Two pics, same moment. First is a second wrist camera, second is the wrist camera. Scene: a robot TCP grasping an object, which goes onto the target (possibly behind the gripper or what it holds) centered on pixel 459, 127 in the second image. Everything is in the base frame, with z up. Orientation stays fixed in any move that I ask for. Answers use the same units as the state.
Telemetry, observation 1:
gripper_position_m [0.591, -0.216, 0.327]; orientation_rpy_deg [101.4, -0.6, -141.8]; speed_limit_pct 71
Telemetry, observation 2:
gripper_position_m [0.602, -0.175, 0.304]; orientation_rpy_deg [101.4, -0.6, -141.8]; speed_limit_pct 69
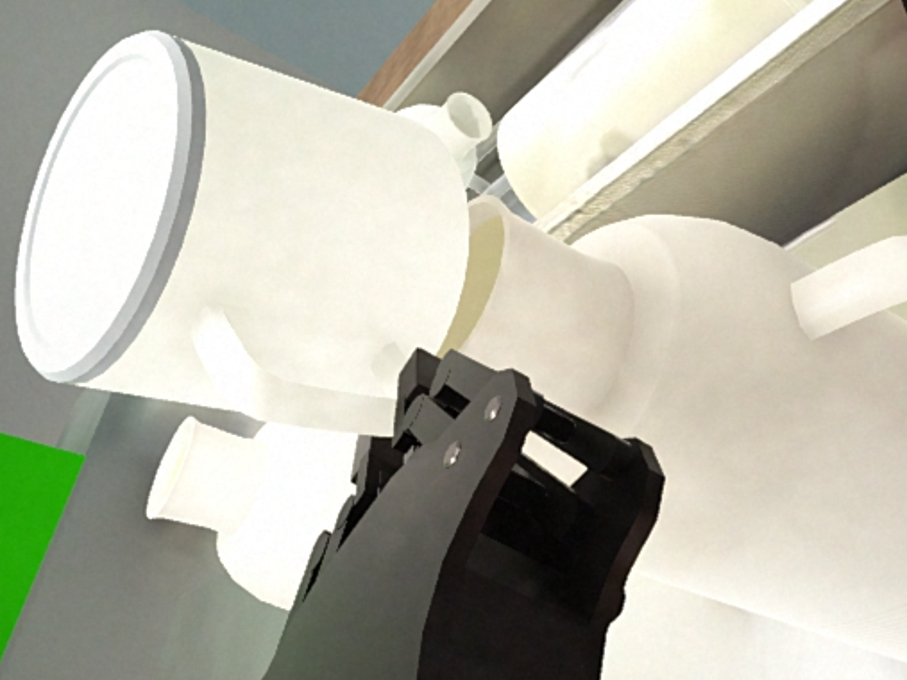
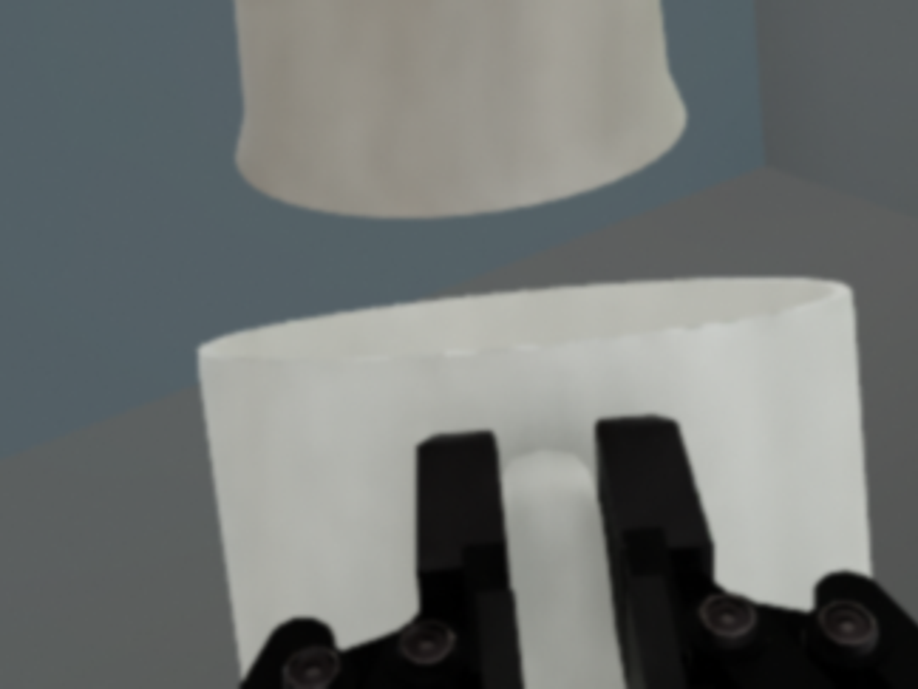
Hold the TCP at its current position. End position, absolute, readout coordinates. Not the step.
[0.602, -0.175, 0.304]
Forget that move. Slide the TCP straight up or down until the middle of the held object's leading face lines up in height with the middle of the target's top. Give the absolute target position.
[0.602, -0.175, 0.275]
